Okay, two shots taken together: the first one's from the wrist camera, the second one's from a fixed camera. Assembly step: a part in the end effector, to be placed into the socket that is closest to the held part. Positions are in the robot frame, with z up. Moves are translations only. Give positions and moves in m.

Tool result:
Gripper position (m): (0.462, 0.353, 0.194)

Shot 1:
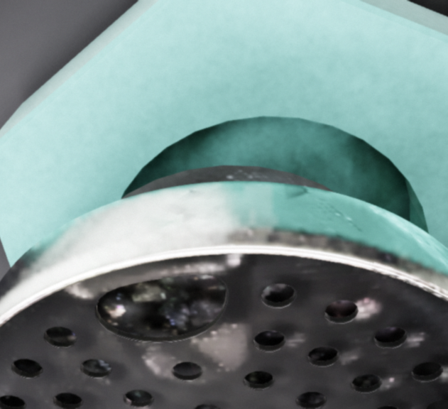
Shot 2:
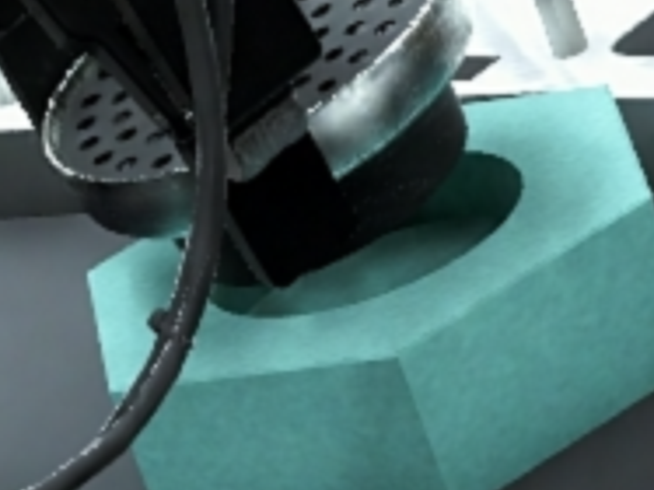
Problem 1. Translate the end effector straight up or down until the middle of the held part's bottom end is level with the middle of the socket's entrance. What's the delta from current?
(0.000, 0.000, -0.008)

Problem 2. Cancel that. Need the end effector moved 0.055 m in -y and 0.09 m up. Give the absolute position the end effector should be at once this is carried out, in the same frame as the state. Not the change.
(0.462, 0.298, 0.284)
